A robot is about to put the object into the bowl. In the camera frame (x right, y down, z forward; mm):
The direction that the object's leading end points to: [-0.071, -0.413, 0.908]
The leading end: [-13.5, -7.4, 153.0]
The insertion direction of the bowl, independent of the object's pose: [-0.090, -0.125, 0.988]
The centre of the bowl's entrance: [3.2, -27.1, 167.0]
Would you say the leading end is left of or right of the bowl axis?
Left
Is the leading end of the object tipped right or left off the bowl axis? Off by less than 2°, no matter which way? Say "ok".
ok
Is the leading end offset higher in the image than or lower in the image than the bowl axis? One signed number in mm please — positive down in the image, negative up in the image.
17.8
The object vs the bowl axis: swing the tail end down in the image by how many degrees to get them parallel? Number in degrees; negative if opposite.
-17
